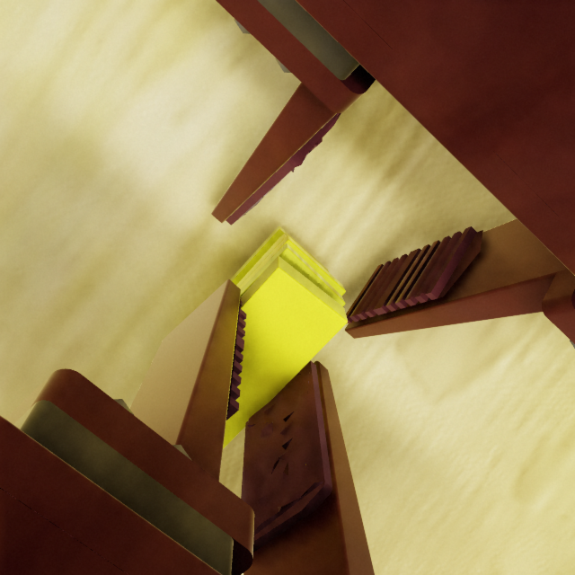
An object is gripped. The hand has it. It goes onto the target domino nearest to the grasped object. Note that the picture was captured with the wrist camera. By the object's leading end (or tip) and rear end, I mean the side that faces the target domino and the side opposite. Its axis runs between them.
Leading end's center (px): (248,349)
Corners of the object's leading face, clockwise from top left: (278,254), (344,307), (222,433), (157,389)
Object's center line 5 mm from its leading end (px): (248,360)
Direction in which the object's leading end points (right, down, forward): [-0.02, -0.39, 0.92]
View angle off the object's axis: 29 degrees
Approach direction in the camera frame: [-0.04, -0.23, 0.97]
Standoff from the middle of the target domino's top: 0.006 m
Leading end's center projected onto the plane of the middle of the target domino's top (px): (249,341)

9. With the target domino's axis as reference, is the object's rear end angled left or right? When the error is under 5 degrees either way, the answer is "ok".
ok

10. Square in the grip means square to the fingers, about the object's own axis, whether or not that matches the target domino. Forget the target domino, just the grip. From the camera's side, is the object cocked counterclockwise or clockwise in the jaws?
counterclockwise

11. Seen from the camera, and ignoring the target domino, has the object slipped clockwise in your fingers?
No

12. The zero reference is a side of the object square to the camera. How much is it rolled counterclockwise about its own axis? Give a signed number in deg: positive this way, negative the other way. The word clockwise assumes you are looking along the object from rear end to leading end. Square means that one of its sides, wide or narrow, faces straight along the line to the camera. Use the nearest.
-36

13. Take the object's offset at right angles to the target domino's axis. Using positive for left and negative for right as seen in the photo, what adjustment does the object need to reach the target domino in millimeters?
-1 mm

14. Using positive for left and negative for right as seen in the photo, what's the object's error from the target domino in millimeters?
+1 mm

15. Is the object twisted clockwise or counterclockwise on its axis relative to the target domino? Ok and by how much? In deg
Counterclockwise, 4 degrees

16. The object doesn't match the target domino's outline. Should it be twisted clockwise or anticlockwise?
clockwise

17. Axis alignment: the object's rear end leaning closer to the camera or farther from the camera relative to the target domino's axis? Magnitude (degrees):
Farther, 10 degrees

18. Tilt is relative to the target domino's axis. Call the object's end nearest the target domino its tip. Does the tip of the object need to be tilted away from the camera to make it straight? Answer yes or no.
yes
